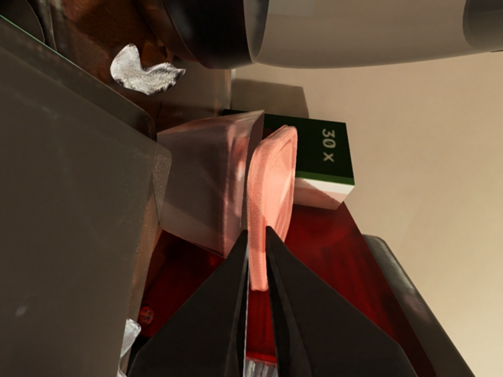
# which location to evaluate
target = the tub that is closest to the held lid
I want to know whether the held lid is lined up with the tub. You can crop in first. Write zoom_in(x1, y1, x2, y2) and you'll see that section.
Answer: zoom_in(80, 70, 370, 360)
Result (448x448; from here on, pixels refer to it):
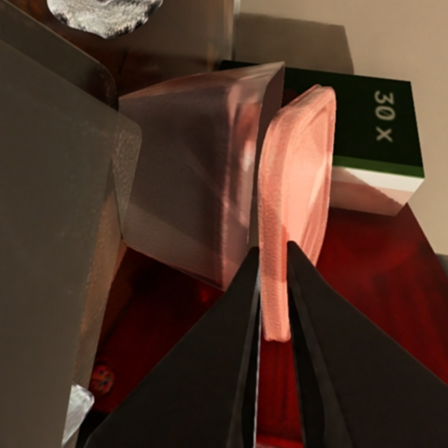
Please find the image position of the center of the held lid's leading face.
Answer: (297, 200)
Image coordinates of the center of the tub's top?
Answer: (266, 170)
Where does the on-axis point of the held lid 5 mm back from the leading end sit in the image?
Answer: (307, 201)
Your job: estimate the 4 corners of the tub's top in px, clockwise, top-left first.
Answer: (286, 57), (269, 203), (240, 321), (260, 86)
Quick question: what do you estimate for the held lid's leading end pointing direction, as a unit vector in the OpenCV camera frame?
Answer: [-0.94, -0.13, 0.32]
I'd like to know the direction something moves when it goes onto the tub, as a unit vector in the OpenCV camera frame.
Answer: [-0.99, -0.14, 0.08]
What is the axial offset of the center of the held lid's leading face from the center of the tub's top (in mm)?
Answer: 17.6
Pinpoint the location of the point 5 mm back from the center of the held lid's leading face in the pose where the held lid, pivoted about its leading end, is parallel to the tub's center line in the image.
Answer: (307, 201)
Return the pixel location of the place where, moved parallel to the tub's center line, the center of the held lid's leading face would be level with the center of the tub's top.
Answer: (263, 195)
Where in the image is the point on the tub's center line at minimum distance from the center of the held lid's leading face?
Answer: (301, 175)
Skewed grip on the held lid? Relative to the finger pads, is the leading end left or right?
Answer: left
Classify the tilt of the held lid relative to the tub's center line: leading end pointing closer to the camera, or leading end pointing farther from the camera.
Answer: farther
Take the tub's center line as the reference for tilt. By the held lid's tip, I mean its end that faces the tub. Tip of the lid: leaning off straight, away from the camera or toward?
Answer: Away
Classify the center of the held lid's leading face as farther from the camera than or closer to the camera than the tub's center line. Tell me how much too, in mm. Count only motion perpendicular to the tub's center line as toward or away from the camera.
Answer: Can't tell exactly from this view: probably between 15.0 mm closer and 9.0 mm farther. I'd look again from closer, or from another side.
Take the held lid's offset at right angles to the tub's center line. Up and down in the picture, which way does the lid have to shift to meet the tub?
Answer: Up
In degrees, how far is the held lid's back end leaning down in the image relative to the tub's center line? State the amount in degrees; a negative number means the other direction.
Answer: -1
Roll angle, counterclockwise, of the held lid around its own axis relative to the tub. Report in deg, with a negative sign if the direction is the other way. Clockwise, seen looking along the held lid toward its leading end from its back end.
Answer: 0
